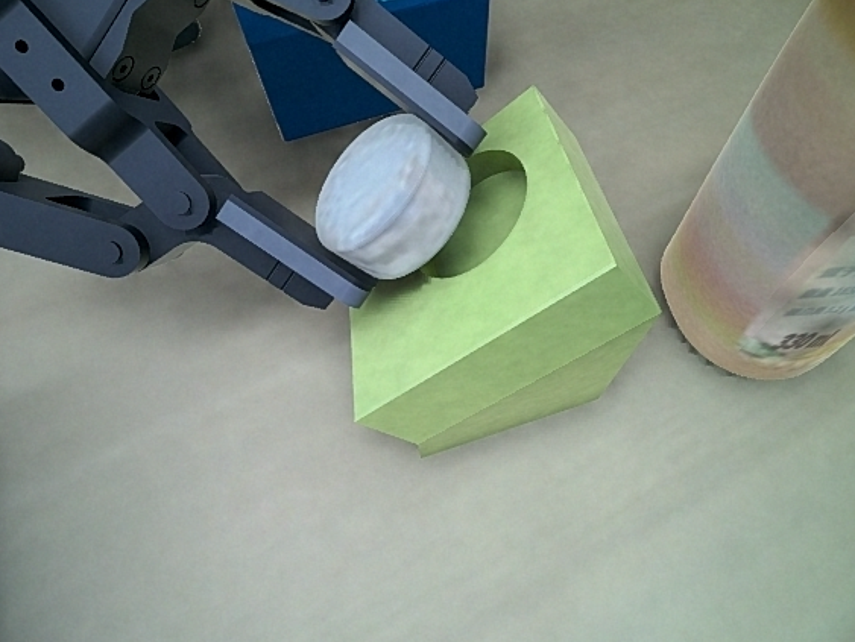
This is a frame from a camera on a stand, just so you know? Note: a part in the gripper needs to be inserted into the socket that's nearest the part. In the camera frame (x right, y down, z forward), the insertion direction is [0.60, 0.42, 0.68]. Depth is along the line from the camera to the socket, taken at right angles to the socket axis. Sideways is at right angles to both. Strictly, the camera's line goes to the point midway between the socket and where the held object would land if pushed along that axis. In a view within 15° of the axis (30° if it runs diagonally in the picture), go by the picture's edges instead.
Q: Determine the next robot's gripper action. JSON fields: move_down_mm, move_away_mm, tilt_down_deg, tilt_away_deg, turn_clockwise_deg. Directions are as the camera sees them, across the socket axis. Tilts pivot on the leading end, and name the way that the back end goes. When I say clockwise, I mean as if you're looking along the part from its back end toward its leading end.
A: {"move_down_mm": -9.0, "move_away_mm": -1.7, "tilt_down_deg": 0, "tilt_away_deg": 1, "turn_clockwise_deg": 0}
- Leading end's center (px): (413,213)
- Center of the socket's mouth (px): (465,212)
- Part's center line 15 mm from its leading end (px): (371,181)
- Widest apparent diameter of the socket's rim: 149 px
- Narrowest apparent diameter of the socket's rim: 88 px
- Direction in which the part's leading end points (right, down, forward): [0.59, 0.42, 0.69]
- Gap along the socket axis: 11.6 mm
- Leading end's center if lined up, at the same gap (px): (437,188)
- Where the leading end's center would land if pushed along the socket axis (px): (442,235)
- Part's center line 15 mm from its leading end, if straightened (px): (370,181)
